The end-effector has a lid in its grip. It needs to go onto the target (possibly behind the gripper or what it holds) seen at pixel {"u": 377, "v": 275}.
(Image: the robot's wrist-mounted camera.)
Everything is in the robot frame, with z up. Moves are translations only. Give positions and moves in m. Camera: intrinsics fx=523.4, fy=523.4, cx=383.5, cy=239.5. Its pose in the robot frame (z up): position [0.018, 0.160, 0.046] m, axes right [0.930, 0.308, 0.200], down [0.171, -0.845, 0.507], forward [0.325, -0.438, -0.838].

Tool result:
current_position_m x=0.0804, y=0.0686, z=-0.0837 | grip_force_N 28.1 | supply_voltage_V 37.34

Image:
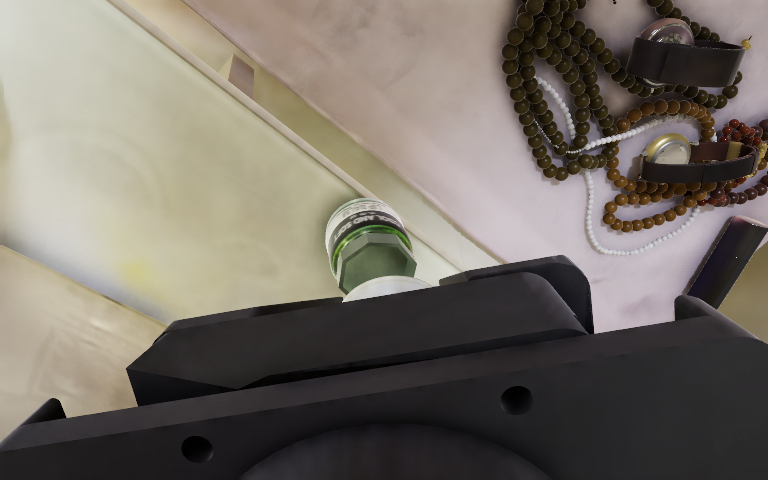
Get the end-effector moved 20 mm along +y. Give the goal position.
x=0.0804, y=0.0886, z=-0.0837

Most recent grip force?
28.1 N

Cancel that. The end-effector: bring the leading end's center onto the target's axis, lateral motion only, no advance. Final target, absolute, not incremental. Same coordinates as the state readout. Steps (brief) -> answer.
Now at x=0.0804, y=0.0686, z=-0.0837
Move by x=-0.0001, y=-0.0004, z=0.0000
x: 0.0804 - 0.0001 = 0.0803
y: 0.0686 - 0.0004 = 0.0682
z: -0.0837 + 0.0000 = -0.0837
Final answer: x=0.0803, y=0.0682, z=-0.0837
